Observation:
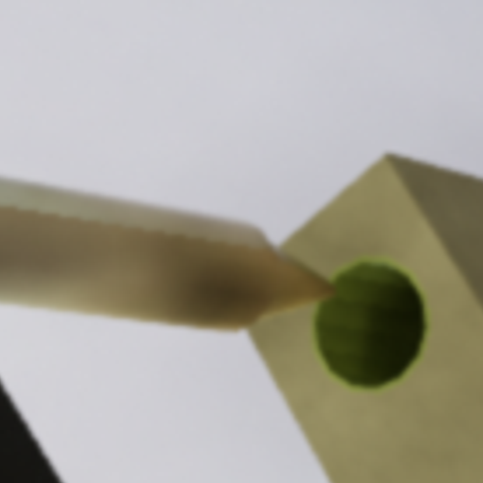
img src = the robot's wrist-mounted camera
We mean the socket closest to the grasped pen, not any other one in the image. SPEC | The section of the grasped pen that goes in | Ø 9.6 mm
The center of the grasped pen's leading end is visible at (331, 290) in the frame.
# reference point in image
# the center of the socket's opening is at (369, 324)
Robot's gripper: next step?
Swing the grasped pen's tail end 3° to the near side, pivoting on its leading end. Move the grasped pen 2 mm toward the bottom of the picture and 4 mm to the near side. Then push it straight in.
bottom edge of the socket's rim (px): (357, 387)
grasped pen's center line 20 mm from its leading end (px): (176, 267)
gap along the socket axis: 1 mm
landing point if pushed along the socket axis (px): (337, 291)
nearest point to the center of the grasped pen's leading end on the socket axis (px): (363, 323)
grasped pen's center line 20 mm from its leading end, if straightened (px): (188, 263)
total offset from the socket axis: 4 mm
